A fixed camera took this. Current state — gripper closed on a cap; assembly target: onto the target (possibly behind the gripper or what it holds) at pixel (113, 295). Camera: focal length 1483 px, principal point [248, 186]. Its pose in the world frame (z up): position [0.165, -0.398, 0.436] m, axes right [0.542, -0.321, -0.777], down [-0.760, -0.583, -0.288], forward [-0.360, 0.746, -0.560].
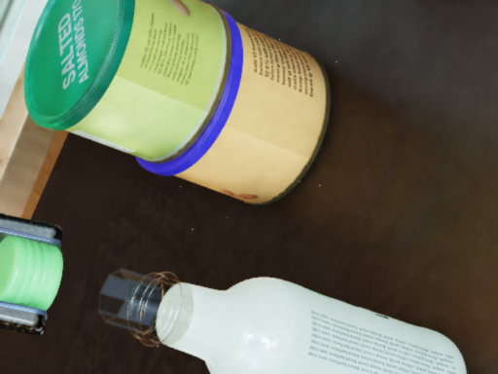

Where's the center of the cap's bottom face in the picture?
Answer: [46, 280]
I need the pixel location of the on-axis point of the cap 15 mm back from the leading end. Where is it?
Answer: [8, 270]
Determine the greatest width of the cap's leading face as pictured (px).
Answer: 73 px
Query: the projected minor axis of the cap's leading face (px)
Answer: 28 px
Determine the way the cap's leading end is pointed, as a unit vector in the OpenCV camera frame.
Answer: [0.83, 0.27, 0.48]
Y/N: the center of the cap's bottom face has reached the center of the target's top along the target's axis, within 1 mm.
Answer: no
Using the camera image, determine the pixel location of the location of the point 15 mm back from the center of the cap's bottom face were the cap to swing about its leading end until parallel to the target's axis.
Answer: [10, 269]
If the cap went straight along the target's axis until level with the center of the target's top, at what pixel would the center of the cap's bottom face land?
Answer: [108, 298]
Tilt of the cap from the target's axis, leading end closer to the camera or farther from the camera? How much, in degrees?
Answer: closer, 6 degrees
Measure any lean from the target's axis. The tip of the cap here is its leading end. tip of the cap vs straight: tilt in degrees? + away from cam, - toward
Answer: -6°
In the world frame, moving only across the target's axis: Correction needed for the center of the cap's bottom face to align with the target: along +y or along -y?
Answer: -y
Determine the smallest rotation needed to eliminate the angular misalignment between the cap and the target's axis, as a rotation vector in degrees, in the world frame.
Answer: [4, 4, 0]
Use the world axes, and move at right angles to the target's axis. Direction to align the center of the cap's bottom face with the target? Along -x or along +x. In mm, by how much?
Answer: +x, 3.0 mm
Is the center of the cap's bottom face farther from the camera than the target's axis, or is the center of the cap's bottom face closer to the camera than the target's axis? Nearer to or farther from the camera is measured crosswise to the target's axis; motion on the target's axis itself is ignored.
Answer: farther
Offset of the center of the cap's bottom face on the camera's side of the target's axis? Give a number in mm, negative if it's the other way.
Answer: -2.9
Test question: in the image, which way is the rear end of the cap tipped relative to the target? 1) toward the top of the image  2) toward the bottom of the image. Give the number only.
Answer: 2
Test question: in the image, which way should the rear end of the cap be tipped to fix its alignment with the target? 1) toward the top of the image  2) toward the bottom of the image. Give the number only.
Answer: 1
